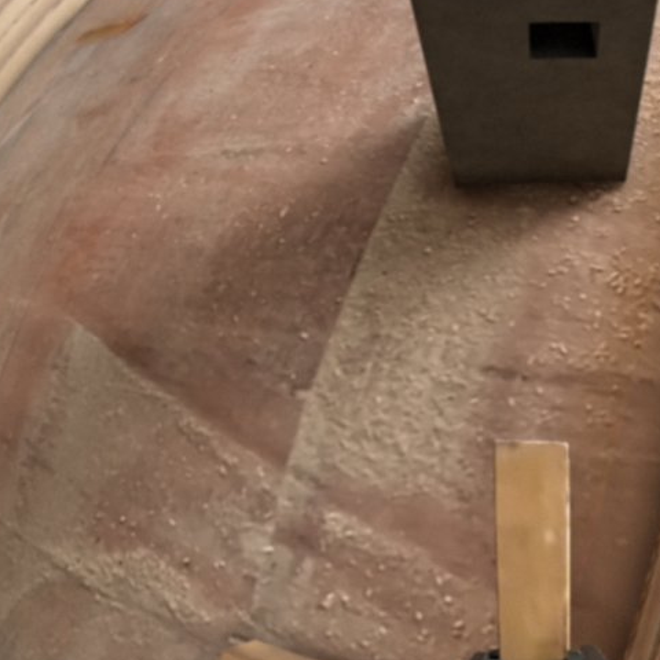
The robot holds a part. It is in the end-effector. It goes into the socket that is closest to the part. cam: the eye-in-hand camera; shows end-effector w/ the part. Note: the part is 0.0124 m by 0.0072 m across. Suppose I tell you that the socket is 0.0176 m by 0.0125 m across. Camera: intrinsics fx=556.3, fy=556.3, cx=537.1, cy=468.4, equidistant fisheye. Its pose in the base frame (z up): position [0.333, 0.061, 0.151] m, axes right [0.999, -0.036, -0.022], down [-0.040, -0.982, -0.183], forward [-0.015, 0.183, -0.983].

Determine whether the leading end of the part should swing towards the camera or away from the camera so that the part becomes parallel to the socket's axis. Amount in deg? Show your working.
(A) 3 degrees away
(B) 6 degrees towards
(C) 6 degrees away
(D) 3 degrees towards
If it were straight, the part would be seen about 77° from end-on
It's seen about 83° from end-on
Its rear end leans 83 - 77 = 6° away from the camera, so its leading end points towards the camera
Answer: C

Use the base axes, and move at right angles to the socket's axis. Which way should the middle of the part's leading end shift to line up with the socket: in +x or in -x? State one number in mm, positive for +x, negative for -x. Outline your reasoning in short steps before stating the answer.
Move right ≈ 11.8 mm, along [1.00, 0.00, 0.04]
Move away from the camera ≈ -2.0 mm, along [0.04, 0.00, -1.00]
x: 11.8 × 1.0 + -2.0 × 0.04 = 11.7 mm
Answer: +11.7

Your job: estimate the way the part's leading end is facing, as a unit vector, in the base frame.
[0.01, 0.99, 0.11]

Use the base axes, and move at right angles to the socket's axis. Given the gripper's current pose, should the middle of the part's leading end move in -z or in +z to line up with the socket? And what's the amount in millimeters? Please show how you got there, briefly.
Move right ≈ 11.8 mm, along [1.00, 0.00, 0.04]
Move away from the camera ≈ -2.0 mm, along [0.04, 0.00, -1.00]
z: 11.8 × 0.04 + -2.0 × -1.0 = 2.5 mm
Answer: +z, 2.5 mm

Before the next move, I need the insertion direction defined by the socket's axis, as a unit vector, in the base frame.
[0.00, 1.00, 0.00]

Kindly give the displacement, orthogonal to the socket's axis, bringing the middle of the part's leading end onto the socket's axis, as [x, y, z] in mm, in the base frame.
[11.7, 0.0, 2.4]

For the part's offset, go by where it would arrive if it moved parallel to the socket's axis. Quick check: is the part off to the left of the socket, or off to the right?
It's off to the left.

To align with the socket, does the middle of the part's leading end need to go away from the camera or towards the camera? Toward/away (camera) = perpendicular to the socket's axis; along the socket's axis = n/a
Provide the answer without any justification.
Towards

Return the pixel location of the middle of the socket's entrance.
(564, 40)

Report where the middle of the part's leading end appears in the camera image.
(530, 441)

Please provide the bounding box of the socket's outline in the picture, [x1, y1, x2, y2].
[528, 22, 600, 59]

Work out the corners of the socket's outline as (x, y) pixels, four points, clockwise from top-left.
(528, 22), (600, 22), (597, 58), (529, 59)

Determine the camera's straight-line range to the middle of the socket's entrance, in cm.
15.5 cm

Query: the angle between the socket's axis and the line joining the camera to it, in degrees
36 degrees

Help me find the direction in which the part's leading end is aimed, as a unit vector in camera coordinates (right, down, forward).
[-0.02, -1.00, 0.08]

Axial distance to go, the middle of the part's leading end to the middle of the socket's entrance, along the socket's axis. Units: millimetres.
104.2 mm

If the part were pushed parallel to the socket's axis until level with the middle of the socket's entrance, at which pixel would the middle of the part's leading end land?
(518, 49)

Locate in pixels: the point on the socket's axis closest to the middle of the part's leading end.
(600, 435)
